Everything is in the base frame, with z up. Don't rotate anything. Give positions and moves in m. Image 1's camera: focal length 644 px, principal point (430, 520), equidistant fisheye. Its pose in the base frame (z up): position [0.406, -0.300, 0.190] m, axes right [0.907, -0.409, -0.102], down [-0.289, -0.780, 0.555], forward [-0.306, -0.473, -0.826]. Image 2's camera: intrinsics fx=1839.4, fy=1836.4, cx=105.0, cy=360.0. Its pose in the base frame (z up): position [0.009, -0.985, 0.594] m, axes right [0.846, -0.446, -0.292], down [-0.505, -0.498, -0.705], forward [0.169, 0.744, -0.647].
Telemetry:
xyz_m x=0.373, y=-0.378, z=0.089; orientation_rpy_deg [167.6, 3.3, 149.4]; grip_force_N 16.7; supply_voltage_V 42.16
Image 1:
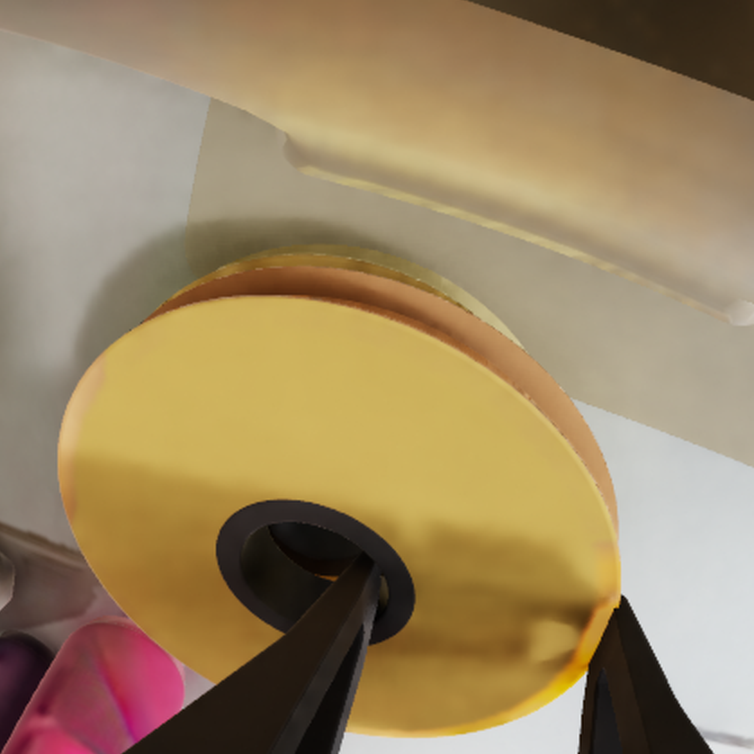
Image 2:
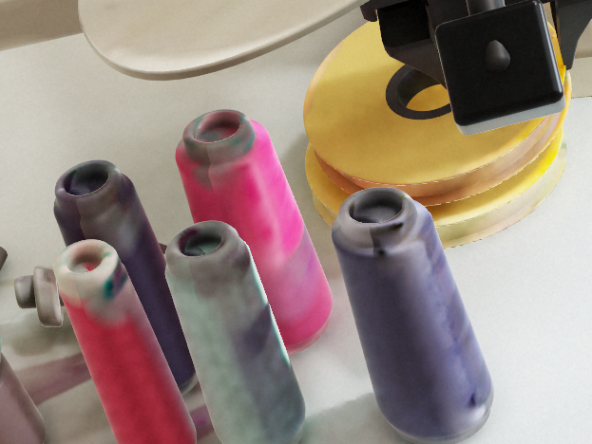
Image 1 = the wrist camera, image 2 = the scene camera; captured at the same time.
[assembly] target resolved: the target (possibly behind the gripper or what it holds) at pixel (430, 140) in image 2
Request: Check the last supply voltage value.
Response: 42.16 V
